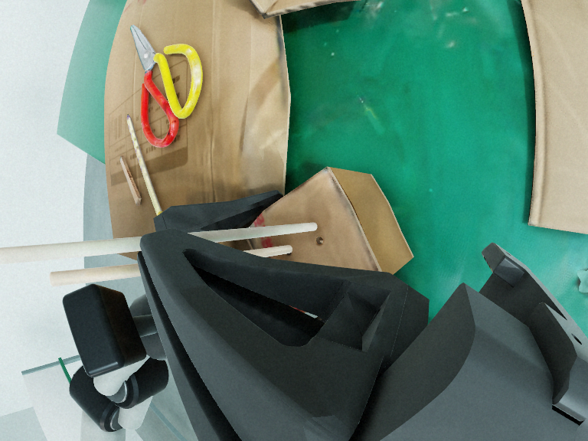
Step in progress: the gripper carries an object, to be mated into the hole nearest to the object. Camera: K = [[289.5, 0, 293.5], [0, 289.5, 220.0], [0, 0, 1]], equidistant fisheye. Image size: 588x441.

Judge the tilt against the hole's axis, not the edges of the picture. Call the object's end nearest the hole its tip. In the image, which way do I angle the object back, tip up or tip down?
Tip up
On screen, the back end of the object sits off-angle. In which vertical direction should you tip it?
Down
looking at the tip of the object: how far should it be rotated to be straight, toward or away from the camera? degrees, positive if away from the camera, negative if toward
+3.1°
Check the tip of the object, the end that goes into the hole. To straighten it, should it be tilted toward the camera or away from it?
Away from it
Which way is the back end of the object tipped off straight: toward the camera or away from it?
The back end is tipped away from the camera.
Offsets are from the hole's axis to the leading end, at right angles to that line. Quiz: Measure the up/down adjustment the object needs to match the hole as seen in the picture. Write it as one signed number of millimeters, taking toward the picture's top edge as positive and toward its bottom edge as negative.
-9 mm
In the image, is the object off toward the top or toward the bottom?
Top
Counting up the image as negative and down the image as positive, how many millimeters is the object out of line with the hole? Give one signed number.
-9 mm
